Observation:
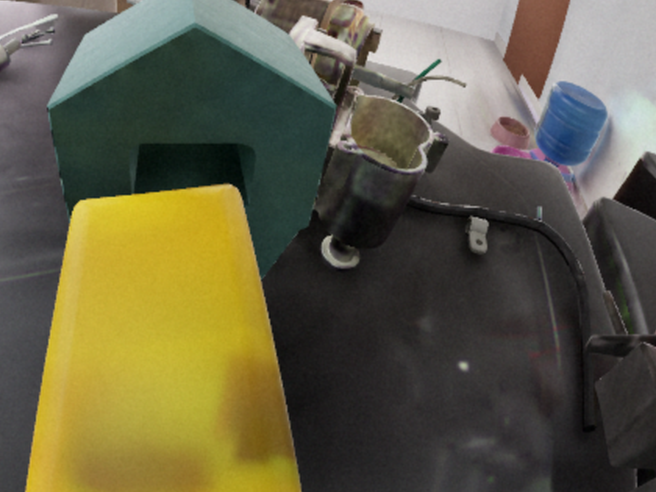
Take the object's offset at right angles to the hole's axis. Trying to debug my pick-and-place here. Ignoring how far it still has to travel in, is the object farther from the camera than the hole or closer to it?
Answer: Closer
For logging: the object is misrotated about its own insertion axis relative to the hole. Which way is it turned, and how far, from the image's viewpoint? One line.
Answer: counterclockwise 6 degrees
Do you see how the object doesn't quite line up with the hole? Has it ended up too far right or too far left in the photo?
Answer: It's ended up too far left.
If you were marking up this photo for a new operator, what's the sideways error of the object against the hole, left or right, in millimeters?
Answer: Left, 4.7 mm
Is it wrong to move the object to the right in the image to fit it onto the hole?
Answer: No
